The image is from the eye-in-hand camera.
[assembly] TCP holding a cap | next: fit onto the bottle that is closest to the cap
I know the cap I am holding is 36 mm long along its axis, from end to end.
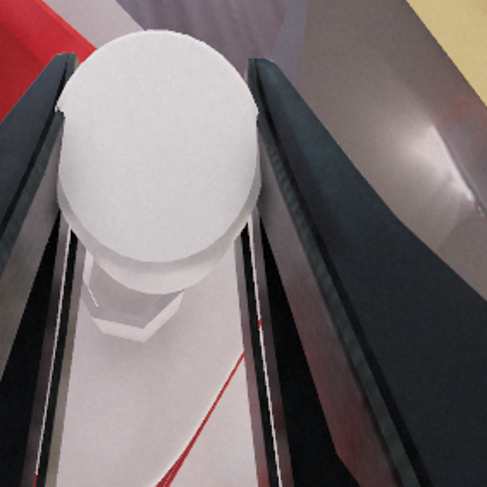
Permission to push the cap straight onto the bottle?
Not yet. Tilt the cap's top 3.6 deg up in the image, pivoting on its leading end. Move the cap 4.6 mm left and 5.9 mm down in the image. Then slide it straight on.

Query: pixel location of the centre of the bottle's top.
(129, 244)

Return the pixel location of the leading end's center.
(157, 188)

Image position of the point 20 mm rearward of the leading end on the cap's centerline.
(156, 163)

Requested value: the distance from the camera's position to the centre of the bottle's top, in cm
12.6 cm

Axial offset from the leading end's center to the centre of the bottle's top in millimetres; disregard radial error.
Unclear when looking along the axis: about 7 to 21 mm. A side view would help.

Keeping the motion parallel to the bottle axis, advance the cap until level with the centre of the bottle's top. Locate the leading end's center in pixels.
(156, 202)
